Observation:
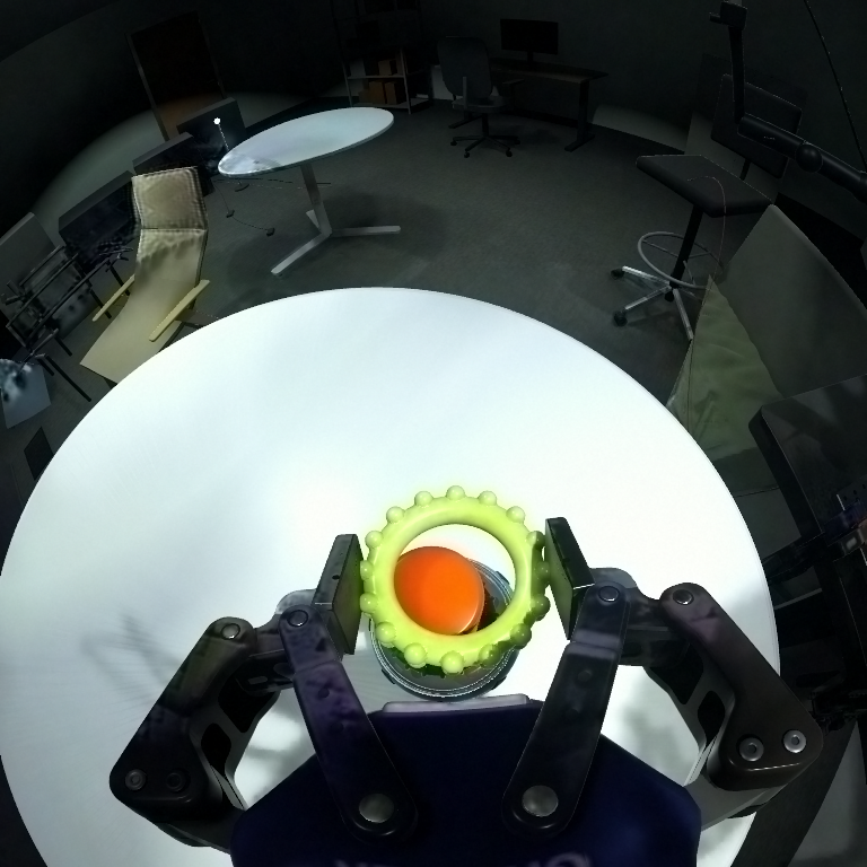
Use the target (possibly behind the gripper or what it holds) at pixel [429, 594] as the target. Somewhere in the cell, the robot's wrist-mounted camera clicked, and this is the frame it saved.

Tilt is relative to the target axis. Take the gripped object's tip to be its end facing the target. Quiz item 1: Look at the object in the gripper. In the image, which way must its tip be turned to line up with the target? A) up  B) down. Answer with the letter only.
A

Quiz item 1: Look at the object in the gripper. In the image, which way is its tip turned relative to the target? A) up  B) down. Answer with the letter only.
B

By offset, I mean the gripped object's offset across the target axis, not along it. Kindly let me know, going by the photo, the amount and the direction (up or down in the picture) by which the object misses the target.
Up, 2.9 mm

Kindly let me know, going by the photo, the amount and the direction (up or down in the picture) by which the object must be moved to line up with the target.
Down, 2.9 mm

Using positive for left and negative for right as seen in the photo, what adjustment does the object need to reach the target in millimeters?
+9.6 mm

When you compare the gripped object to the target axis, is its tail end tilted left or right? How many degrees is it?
0 degrees

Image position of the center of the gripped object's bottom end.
[455, 583]

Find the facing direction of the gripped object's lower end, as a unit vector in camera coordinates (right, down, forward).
[0.08, 0.60, 0.80]

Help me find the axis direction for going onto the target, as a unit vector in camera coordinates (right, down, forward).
[0.08, 0.53, 0.85]

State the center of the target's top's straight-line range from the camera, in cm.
16.2 cm

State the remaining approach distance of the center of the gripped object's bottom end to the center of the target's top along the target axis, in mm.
Unclear when looking along the axis: probably 0 to 17 mm. A look from the side would settle it.

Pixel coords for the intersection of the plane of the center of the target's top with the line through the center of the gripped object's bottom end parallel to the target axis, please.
[455, 586]

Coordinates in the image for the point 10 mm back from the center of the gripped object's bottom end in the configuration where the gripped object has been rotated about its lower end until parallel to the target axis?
[454, 577]
